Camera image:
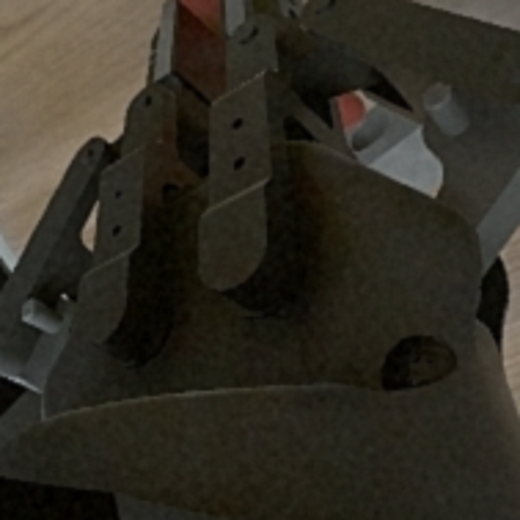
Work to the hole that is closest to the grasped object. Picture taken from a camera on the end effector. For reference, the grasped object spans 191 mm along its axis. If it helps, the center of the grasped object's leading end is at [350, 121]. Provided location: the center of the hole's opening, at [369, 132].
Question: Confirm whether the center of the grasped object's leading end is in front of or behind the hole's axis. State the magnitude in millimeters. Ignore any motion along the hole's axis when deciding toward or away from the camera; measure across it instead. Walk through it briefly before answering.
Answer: Leading end at [350, 121], hole at [369, 132]
Gap along the axis ≈ 19.2 mm
Pushed straight in, it lands at [383, 145]
Its miss has a component of 18.7 px toward the viewer
Scale that way ≈ 1.84 px/mm
Offset = 18.7 / 1.84 = 10.2 mm
Answer: 10.2 mm in front
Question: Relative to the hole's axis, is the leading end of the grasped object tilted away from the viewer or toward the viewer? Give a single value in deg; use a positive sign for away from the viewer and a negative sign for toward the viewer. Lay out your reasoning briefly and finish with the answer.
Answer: Leading end at [350, 121]
10 mm back along its center line: [336, 109]
If it were straight, that would be at [332, 108]
The difference has a component of 3.3 px toward the viewer
At about 1.86 px/mm, that's 3.3 / 1.86 = 1.8 mm
Its back end leans asin(1.8 / 10) = 10° that way, so its leading end points away from the viewer
Answer: 10
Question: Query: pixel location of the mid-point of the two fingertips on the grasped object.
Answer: [224, 11]
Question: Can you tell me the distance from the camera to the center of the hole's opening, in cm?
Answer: 24.5 cm
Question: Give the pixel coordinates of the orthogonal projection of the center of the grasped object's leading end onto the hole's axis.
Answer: [337, 108]
